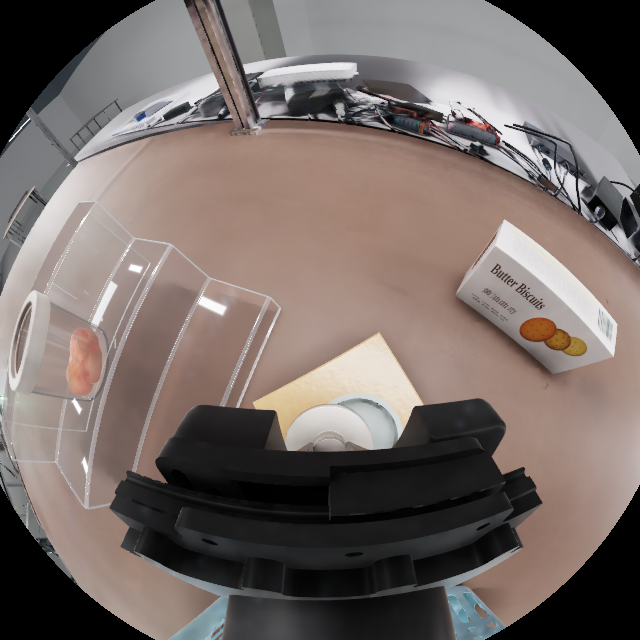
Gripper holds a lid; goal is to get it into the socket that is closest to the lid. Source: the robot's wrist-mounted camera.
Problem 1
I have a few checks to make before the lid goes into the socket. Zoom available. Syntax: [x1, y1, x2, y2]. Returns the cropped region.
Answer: [230, 320, 430, 520]
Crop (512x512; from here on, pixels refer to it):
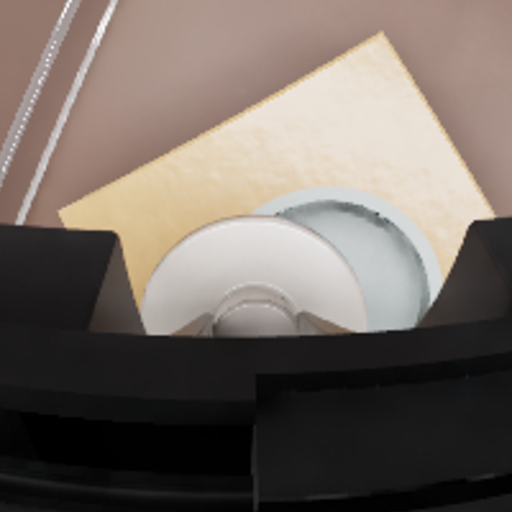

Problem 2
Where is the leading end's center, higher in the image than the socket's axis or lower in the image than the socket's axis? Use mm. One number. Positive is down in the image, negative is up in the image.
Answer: 2.2

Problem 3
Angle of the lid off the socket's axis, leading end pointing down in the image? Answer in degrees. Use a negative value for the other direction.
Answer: 1

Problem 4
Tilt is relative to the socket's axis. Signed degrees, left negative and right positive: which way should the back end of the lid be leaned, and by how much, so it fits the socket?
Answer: -7°

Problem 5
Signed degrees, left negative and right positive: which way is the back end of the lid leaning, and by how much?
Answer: +7°

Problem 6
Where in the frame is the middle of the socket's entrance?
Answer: (325, 302)

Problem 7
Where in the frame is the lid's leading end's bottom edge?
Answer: (253, 428)

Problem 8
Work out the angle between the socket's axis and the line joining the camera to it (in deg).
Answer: 8

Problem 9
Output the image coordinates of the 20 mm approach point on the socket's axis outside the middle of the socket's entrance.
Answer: (327, 312)

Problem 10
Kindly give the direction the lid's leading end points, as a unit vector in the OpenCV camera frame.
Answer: [0.01, 0.34, 0.94]

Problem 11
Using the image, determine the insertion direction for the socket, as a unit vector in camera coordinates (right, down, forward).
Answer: [0.13, 0.32, 0.94]

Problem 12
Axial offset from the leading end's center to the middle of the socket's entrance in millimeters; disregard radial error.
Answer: Hard to tell when looking along the axis: probably 10 to 32 mm. A look from the side would help.

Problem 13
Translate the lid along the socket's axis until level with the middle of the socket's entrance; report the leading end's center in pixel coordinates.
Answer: (261, 310)
